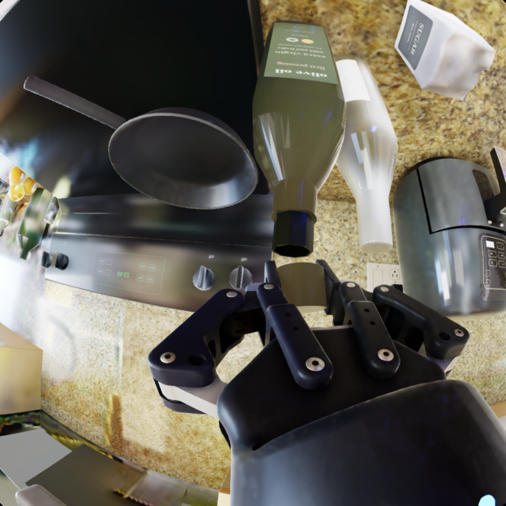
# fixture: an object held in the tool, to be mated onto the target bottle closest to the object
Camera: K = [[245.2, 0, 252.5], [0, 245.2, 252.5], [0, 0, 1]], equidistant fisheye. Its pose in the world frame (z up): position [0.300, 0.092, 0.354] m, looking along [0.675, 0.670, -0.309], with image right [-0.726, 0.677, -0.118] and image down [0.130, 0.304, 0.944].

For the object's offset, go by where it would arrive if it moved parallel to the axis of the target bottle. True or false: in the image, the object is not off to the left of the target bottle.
True
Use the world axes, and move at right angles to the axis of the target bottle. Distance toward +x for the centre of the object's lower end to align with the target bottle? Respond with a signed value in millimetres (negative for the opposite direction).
1.5
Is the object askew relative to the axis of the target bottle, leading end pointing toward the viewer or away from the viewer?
Away
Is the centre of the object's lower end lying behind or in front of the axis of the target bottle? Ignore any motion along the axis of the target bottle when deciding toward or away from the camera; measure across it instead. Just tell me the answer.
Behind
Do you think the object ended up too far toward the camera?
No
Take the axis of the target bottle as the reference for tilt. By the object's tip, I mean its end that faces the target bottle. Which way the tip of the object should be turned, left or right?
It should be turned to the right.
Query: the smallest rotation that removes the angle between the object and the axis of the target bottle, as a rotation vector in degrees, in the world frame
[2, 8, 0]
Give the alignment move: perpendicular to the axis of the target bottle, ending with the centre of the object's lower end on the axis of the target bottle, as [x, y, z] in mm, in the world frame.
[1.5, -6.8, 0.0]
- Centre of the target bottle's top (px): [292, 251]
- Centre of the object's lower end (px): [298, 270]
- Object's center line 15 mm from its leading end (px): [300, 293]
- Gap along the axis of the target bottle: 10.7 mm
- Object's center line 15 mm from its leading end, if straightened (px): [296, 293]
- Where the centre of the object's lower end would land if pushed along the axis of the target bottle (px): [299, 254]
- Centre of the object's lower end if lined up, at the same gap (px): [290, 267]
